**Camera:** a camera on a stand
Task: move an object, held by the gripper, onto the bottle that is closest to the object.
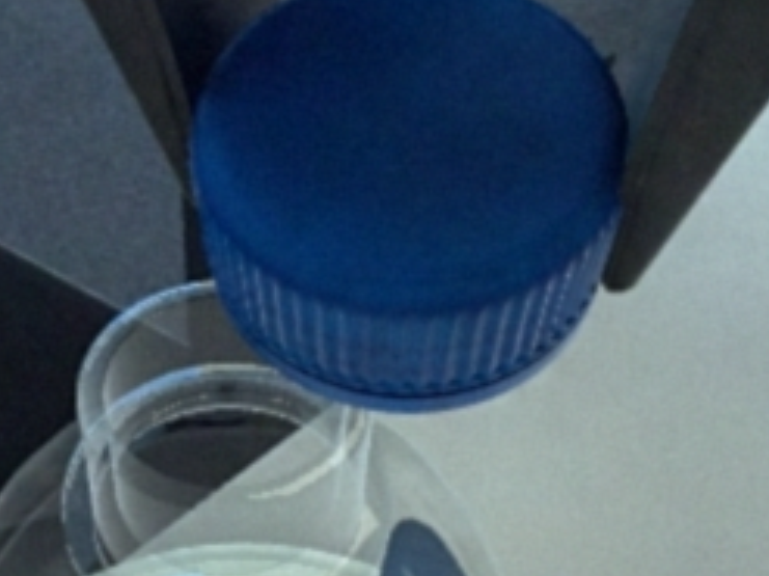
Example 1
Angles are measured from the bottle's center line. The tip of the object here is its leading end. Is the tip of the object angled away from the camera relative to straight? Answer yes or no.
yes
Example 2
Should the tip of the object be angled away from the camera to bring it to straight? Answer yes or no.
no
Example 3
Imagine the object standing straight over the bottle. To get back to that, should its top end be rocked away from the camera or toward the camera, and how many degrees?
Away from the camera, 16 degrees.
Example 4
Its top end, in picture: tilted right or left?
left
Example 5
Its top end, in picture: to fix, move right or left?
right
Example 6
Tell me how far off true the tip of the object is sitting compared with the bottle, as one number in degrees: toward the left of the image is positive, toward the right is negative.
-5°
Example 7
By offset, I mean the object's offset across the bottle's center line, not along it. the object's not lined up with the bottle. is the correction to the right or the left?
to the left
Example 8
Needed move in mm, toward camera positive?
5 mm
